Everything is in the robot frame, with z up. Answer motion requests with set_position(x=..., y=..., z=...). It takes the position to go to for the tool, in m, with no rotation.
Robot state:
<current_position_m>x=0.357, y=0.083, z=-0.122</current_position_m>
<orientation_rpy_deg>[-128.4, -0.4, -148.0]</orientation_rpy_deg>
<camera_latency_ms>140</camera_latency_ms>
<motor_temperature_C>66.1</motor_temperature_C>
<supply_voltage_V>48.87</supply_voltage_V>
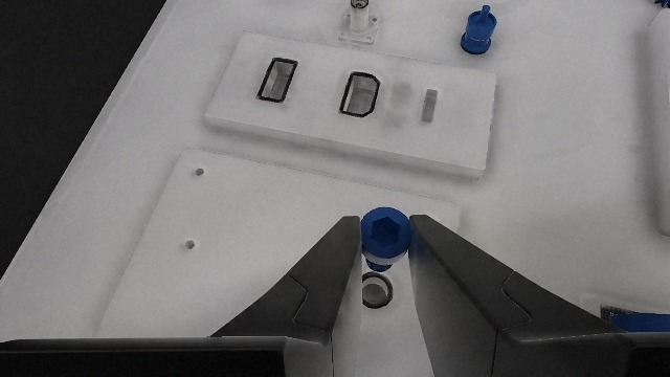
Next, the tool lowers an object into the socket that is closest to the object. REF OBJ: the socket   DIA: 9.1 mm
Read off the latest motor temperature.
66.1 C
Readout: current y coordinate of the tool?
0.083 m
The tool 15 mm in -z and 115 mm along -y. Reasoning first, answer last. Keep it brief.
Now at x=0.357, y=0.083, z=-0.122
Move by x=0.000, y=-0.115, z=-0.015
x: 0.357 + 0.000 = 0.357
y: 0.083 - 0.115 = -0.032
z: -0.122 - 0.015 = -0.137
Final answer: set_position(x=0.357, y=-0.032, z=-0.137)
